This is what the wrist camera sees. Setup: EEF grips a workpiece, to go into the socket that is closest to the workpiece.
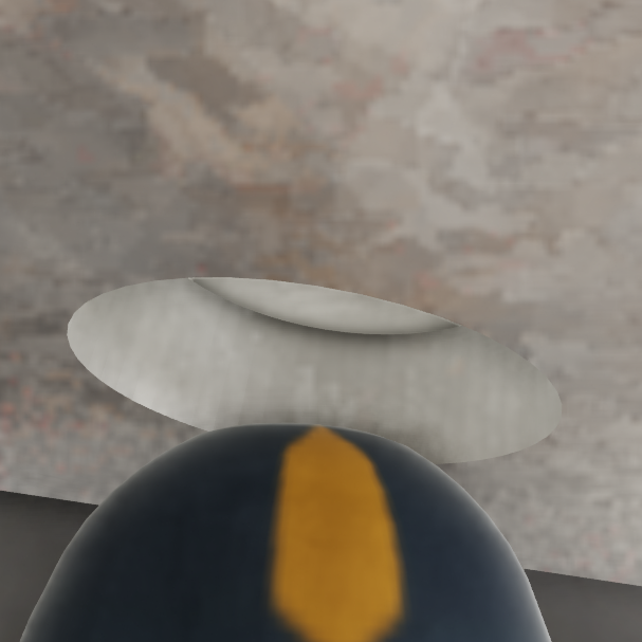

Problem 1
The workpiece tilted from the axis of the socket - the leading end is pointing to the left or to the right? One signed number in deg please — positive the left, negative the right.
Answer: 6
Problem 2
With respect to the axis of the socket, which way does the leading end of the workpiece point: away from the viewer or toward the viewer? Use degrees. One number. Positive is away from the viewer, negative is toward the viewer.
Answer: -3
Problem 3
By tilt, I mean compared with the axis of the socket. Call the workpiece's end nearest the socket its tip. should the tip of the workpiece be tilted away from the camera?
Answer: yes
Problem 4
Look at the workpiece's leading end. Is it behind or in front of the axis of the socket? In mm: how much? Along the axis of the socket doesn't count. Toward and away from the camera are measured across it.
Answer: 0 mm
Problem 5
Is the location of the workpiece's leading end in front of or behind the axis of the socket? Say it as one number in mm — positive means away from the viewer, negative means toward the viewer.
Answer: 0
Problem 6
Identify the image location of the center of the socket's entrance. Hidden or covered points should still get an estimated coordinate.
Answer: [308, 396]
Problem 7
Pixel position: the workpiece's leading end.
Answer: [303, 438]
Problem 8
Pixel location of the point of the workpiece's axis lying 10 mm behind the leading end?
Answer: [293, 604]
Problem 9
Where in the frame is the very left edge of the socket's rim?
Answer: [75, 355]
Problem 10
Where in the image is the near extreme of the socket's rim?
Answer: [326, 287]
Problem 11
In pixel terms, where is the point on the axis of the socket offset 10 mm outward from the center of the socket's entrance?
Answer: [281, 550]
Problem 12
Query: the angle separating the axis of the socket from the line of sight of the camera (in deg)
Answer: 72°
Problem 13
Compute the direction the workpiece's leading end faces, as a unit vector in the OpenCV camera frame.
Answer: [0.05, -0.90, 0.43]
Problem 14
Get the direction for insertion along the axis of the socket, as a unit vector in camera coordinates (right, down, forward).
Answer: [0.16, -0.87, 0.47]
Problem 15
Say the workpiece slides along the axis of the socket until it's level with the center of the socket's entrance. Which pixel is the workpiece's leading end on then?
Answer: [310, 397]
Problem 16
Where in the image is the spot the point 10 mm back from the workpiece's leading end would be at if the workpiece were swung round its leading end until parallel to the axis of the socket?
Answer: [275, 601]
